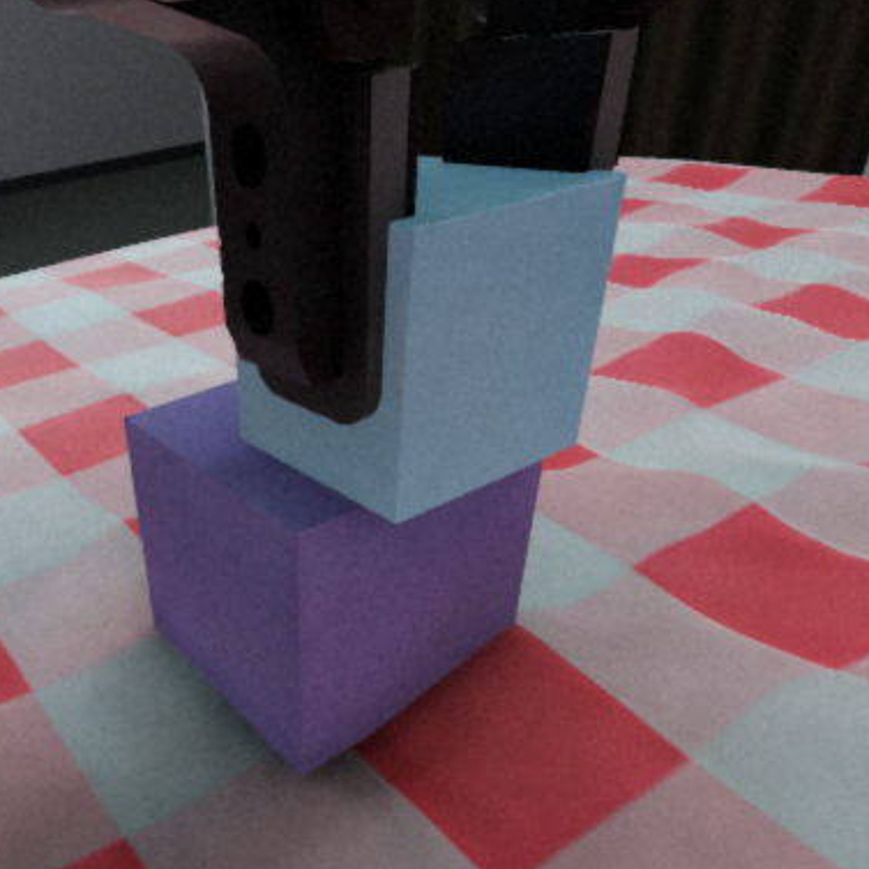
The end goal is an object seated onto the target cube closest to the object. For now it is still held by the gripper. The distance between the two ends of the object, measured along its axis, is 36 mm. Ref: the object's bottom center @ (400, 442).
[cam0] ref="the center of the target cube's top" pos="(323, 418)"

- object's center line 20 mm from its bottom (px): (408, 309)
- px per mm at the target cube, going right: 6.0
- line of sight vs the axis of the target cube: 65°
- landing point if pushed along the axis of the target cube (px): (400, 453)
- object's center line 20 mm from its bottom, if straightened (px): (408, 309)

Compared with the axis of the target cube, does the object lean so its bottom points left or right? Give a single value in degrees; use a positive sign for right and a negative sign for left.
0

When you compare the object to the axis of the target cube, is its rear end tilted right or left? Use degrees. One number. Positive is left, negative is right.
0

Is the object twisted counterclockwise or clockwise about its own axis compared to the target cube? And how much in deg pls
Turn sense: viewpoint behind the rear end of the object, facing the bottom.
0°

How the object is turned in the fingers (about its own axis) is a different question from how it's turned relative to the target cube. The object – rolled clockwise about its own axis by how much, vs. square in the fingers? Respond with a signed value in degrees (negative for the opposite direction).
1

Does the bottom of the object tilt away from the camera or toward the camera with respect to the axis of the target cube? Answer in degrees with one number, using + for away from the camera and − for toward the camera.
-1

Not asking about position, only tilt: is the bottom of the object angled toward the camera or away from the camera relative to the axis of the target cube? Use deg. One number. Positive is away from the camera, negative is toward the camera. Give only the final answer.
-1

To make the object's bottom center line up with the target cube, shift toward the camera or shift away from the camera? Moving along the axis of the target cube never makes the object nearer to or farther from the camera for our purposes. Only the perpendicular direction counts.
away

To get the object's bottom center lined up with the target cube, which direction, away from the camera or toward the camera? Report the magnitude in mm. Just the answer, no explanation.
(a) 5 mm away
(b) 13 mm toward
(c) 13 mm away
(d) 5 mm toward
c
